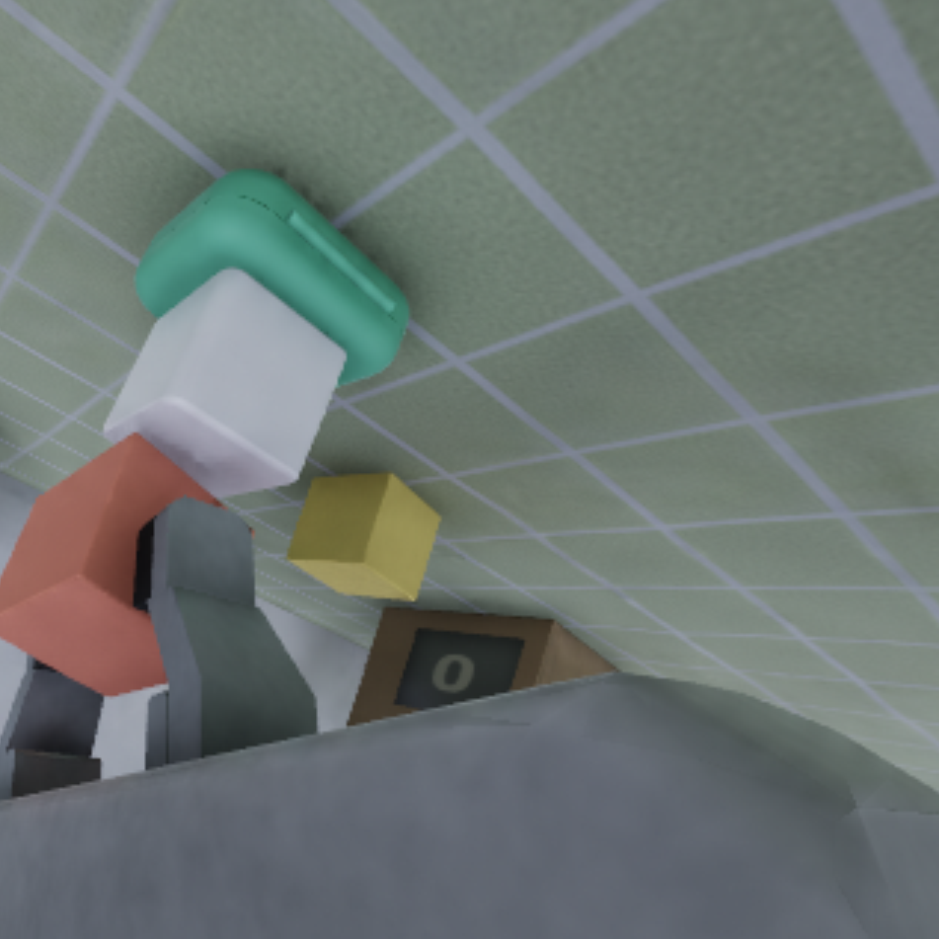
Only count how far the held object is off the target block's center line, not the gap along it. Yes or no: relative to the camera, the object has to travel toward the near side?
Yes
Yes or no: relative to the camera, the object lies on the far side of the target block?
Yes
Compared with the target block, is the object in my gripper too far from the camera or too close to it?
It's too far from the camera.
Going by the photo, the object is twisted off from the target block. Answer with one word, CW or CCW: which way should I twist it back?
CCW
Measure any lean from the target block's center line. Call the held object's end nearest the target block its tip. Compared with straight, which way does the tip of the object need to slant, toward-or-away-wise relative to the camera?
Toward the camera
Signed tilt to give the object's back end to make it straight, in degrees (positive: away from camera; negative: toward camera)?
+21°
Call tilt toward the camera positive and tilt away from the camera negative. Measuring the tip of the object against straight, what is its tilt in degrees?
-21°
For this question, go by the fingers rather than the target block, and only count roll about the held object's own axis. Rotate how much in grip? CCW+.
+10°
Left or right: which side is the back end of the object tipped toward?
Right
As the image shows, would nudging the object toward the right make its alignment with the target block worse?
No
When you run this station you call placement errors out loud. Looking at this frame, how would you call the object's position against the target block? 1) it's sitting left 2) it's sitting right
1
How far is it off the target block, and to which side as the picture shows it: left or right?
6 mm to the left
